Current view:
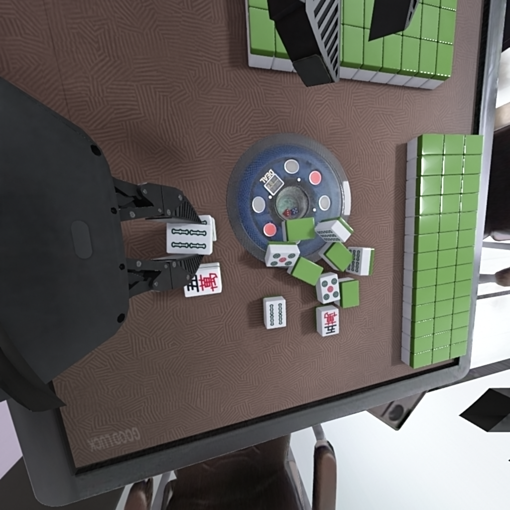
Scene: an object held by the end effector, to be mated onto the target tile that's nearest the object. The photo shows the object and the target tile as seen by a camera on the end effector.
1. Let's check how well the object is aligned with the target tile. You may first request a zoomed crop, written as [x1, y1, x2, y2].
[160, 190, 260, 290]
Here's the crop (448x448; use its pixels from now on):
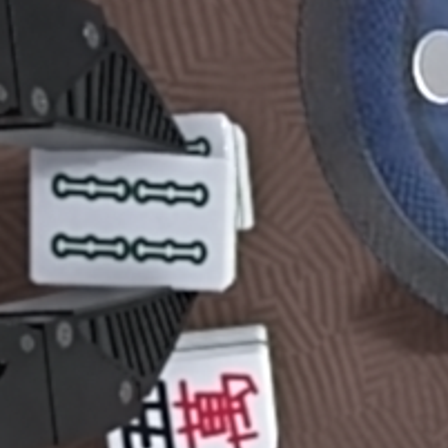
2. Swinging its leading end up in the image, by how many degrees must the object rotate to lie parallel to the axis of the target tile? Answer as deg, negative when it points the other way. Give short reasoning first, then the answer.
Leading end at [151, 220]
20 mm back along its center line: [135, 220]
If it were straight, that would be at [135, 220]
The difference has a component of 0.1 px down in the image
At about 3.74 px/mm, that's 0.1 / 3.74 = 0.0 mm
Its rear end leans asin(0.0 / 20) = 0° that way
Answer: 0
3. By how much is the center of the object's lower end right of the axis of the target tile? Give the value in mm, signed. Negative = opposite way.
1.7
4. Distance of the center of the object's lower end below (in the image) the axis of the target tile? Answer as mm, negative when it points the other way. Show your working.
Leading end at [151, 220], target tile at [145, 176]
Gap along the axis ≈ 2.6 mm
Pushed straight on, it lands at [153, 220]
Its miss has a component of 43.6 px down in the image
Scale that way ≈ 3.36 px/mm
Offset = 43.6 / 3.36 = 13.0 mm
Answer: 13.0
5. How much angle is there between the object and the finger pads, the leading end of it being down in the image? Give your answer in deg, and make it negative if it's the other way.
0
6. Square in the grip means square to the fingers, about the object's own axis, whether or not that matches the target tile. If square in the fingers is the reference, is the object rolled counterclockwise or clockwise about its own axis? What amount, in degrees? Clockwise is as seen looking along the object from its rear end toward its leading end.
Clockwise, 6 degrees
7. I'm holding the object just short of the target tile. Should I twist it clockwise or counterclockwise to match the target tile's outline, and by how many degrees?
Counterclockwise, 7 degrees.
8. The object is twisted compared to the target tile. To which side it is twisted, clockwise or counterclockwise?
Clockwise
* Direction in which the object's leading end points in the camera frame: [-0.17, -0.10, 0.98]
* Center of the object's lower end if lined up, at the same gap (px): [143, 175]
